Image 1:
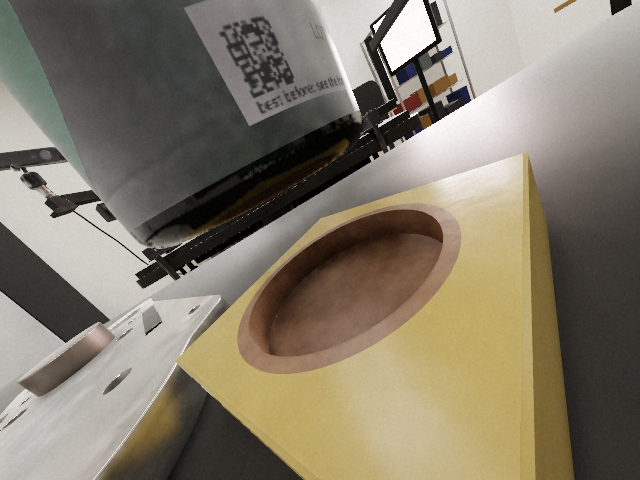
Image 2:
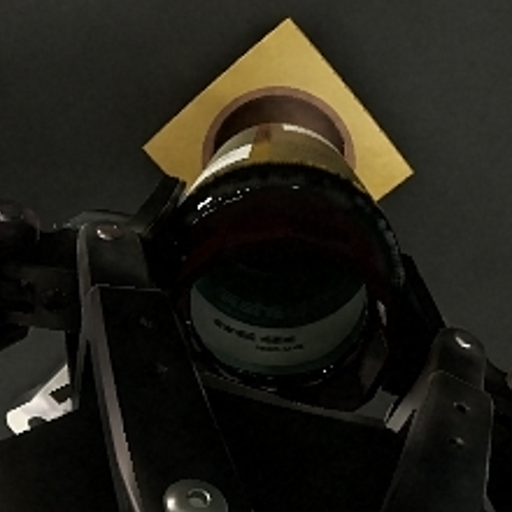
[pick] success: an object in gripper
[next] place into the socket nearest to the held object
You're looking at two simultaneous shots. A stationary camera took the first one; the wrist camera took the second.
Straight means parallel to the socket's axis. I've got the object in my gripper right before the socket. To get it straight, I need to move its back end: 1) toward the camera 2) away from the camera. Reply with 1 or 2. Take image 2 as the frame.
2

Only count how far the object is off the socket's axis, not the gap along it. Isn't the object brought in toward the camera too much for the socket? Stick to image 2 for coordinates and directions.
No

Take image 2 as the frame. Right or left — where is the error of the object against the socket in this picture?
Right

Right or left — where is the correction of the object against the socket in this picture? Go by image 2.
Left
